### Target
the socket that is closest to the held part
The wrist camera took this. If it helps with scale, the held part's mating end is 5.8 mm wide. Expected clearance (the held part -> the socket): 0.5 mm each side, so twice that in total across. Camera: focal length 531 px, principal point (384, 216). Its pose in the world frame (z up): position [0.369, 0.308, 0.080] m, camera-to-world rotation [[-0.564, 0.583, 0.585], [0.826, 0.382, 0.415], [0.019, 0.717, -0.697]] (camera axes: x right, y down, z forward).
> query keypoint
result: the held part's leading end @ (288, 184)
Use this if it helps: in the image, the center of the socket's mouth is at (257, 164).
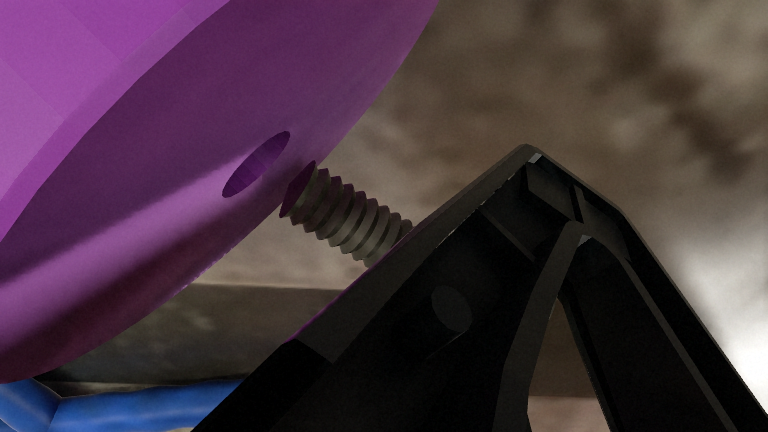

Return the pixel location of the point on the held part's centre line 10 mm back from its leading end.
(382, 240)
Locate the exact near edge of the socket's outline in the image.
(247, 156)
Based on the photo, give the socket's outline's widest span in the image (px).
92
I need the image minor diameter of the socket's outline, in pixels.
22
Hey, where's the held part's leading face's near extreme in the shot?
(295, 185)
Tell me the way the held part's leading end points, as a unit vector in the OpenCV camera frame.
[-0.80, -0.49, -0.34]
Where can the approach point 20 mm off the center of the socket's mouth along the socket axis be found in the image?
(454, 357)
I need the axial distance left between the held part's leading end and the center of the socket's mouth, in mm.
1.5
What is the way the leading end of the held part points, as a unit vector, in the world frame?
[-0.03, -0.99, -0.13]
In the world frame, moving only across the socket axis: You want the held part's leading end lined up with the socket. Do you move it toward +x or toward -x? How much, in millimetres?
3.9 mm -x
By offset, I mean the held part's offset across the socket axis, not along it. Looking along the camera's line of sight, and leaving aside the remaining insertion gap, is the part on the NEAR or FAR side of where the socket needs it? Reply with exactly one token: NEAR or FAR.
FAR
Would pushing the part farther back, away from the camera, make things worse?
Yes
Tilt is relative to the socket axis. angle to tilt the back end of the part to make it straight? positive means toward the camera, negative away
+19°
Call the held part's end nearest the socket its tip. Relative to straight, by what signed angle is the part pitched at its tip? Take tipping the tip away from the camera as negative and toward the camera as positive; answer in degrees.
+19°
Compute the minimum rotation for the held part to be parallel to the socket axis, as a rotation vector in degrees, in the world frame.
[23, -1, 2]
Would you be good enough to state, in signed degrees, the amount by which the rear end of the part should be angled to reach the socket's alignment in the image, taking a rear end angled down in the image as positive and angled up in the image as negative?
+14°
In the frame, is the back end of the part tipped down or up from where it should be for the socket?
up
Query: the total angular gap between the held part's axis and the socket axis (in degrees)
23
